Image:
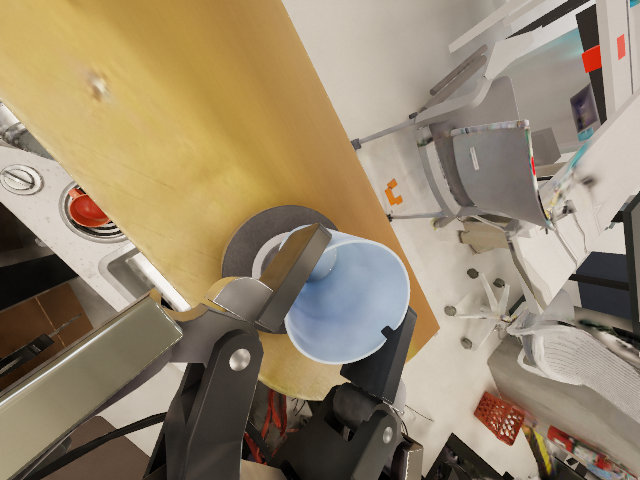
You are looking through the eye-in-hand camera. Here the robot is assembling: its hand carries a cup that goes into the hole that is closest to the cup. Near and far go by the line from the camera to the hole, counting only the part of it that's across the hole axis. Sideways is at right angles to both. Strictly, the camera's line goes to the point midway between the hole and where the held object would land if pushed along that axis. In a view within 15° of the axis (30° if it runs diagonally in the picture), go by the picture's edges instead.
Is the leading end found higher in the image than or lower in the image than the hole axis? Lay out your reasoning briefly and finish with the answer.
Leading end at (308, 254), hole at (292, 271)
Gap along the axis ≈ 10.8 mm
Pushed straight in, it lands at (302, 252)
Its miss has a component of 21.5 px up in the image
Scale that way ≈ 1.52 px/mm
Offset = 21.5 / 1.52 = 14.1 mm
=> Higher
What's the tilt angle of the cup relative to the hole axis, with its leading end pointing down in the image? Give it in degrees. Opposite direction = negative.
-9
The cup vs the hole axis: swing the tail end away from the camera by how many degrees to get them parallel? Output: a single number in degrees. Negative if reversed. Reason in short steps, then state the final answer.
If it were straight, the cup would be seen about 23° from end-on
It's seen about 22° from end-on
Its tail end leans 23 - 22 = 1° toward the camera, so its leading end points away from the camera
=> 1
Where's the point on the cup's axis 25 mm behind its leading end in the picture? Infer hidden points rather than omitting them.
(320, 267)
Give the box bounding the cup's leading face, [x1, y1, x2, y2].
[277, 224, 337, 283]
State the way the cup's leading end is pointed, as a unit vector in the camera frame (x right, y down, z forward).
[-0.29, -0.22, 0.93]
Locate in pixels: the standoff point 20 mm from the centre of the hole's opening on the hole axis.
(302, 278)
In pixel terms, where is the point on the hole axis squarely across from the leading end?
(297, 274)
